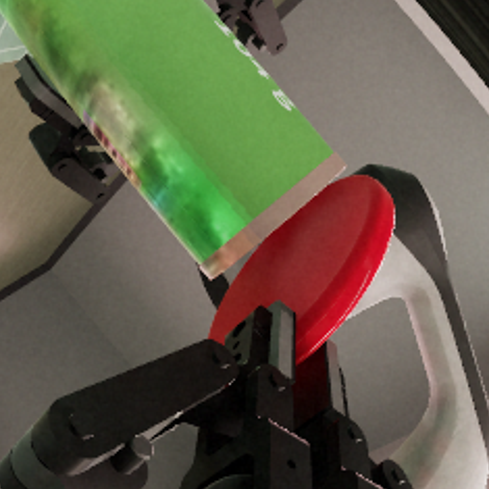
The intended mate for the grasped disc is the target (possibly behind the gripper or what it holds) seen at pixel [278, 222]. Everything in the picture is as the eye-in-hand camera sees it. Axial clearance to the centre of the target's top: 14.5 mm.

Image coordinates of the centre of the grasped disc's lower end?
(283, 266)
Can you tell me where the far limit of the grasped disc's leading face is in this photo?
(260, 242)
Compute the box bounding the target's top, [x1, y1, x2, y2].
[210, 165, 346, 280]
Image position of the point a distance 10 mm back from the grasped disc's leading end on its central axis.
(301, 281)
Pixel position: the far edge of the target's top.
(275, 221)
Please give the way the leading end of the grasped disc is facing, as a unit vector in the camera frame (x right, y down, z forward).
[-0.72, -0.62, -0.32]
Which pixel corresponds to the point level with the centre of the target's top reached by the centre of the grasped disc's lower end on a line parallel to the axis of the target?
(259, 238)
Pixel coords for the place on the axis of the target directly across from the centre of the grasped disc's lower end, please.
(302, 251)
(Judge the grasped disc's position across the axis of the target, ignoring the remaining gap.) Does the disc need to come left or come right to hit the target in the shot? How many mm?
Right, 9.5 mm
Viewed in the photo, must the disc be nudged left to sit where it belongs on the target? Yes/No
No
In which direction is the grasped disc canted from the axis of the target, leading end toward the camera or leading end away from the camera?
Toward
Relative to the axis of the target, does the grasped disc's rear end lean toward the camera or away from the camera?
Away
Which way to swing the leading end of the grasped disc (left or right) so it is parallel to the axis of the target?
Right
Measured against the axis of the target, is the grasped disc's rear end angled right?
Yes
